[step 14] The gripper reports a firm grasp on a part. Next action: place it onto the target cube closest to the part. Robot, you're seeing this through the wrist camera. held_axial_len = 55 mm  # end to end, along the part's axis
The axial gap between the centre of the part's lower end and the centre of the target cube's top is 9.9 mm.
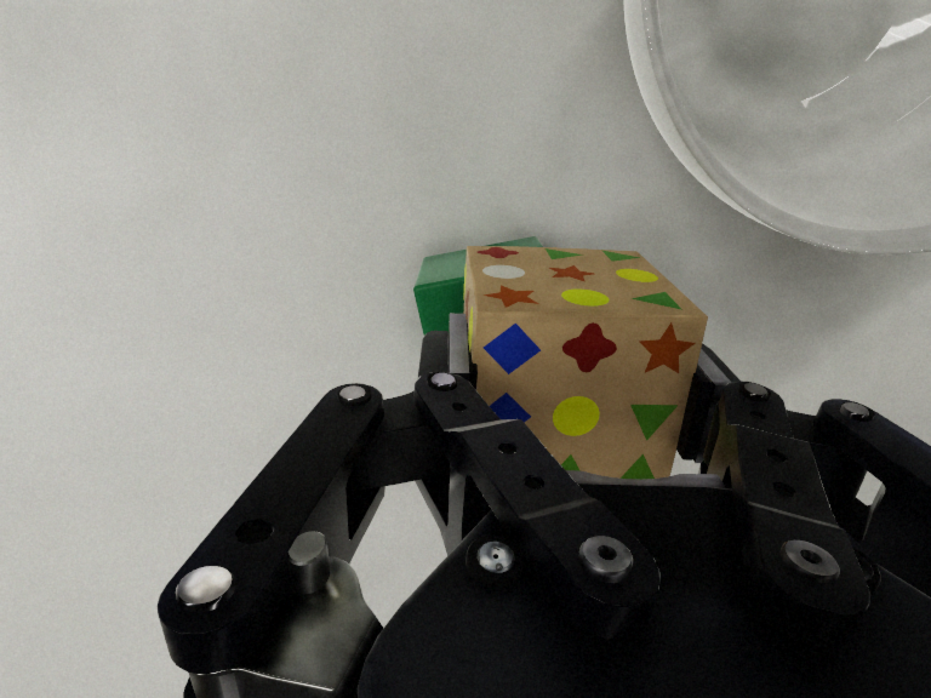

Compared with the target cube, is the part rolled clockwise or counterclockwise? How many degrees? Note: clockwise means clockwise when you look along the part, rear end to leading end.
clockwise, 13°
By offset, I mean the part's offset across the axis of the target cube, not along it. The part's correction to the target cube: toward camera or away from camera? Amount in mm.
Away from camera, 4.6 mm.
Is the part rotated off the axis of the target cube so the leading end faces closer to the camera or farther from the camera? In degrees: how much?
closer, 5°
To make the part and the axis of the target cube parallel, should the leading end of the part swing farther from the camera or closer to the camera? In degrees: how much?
farther, 5°
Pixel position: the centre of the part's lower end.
[544, 325]
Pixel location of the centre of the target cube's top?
[495, 340]
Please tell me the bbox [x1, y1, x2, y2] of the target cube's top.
[411, 260, 573, 413]
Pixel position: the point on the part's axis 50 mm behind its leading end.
[573, 404]
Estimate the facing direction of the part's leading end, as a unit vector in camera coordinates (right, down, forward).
[-0.02, -0.44, 0.90]
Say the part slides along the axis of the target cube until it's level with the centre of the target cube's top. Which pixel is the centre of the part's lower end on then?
[540, 315]
